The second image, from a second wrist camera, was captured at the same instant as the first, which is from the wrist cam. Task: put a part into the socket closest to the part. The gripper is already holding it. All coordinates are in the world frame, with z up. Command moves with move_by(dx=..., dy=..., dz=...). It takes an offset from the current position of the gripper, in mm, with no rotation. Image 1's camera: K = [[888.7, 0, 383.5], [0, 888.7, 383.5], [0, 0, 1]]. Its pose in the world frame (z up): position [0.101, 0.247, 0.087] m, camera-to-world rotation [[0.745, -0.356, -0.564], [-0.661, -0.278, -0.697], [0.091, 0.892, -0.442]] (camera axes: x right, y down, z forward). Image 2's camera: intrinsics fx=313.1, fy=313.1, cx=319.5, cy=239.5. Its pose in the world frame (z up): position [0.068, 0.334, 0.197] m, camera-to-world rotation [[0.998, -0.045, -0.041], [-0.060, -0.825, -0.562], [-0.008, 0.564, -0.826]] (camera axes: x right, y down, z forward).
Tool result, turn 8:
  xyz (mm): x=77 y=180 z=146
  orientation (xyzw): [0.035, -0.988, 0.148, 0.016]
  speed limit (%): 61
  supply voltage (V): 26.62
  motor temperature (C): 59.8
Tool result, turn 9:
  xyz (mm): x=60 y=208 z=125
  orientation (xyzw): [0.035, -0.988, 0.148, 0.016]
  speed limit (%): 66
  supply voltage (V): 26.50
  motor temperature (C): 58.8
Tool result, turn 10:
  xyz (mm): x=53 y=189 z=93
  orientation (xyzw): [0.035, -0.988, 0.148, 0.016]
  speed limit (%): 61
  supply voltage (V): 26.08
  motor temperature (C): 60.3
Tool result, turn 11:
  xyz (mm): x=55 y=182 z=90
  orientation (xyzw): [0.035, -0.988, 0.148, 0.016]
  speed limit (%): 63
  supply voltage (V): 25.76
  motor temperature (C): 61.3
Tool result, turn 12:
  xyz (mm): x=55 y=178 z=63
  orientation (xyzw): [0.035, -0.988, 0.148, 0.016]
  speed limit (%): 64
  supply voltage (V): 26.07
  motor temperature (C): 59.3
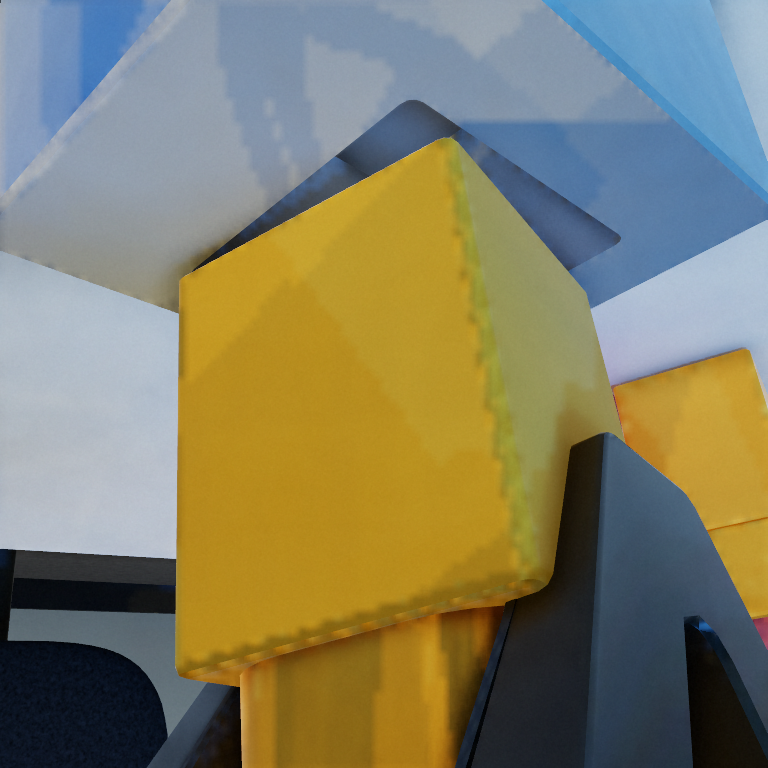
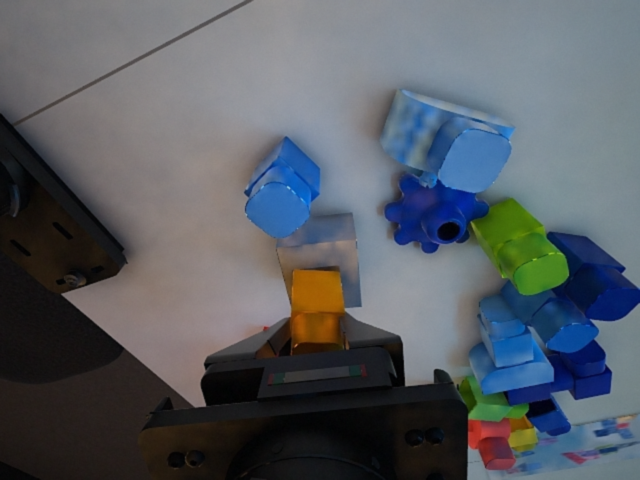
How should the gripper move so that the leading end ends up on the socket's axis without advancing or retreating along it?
move_by(dx=2, dy=0, dz=0)
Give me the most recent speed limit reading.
64%
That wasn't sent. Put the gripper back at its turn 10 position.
move_by(dx=-2, dy=11, dz=30)
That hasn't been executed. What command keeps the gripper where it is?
move_by(dx=0, dy=0, dz=0)
